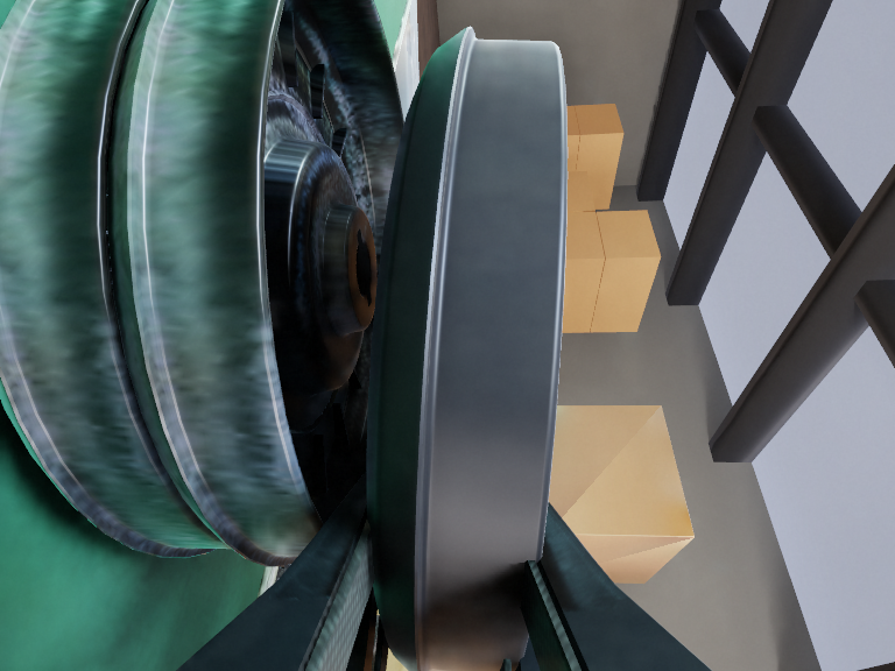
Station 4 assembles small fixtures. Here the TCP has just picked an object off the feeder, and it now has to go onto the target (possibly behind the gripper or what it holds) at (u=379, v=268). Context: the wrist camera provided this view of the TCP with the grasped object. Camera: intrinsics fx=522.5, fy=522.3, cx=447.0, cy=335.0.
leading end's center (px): [423, 347]
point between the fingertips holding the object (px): [440, 502]
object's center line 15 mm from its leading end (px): [482, 351]
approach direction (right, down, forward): [-1.00, 0.01, 0.09]
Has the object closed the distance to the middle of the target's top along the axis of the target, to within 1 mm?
no
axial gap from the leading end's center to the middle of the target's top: 1.1 cm
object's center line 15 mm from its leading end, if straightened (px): [482, 347]
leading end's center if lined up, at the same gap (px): [422, 267]
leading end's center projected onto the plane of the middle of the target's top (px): [379, 348]
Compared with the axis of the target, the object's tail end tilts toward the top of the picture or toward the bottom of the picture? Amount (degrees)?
down, 5°
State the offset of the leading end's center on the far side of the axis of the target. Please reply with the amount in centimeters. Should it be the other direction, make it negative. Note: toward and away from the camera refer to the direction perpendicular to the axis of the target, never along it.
-0.2
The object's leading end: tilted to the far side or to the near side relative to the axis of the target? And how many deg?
near side, 1°
